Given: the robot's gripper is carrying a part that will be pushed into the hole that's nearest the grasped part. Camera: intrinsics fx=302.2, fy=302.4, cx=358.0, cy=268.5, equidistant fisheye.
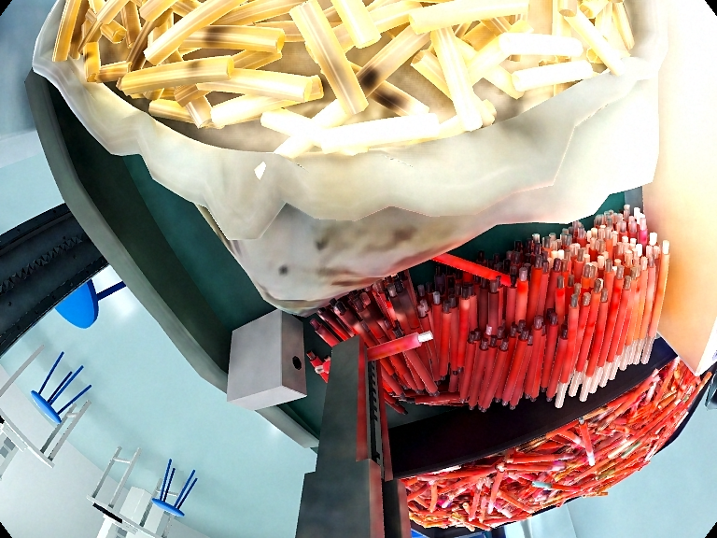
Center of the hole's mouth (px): (297, 362)
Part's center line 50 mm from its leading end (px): (427, 336)
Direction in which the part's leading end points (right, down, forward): [-0.85, 0.38, 0.37]
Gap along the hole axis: 11.3 mm
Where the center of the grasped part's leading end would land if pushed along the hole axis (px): (296, 377)
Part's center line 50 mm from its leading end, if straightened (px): (426, 327)
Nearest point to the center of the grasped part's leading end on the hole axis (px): (316, 355)
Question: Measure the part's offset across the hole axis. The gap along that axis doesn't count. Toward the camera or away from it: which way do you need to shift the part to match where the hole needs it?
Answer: Away
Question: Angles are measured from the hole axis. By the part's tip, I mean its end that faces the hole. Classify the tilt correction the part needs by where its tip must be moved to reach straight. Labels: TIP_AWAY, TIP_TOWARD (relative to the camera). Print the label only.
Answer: TIP_TOWARD
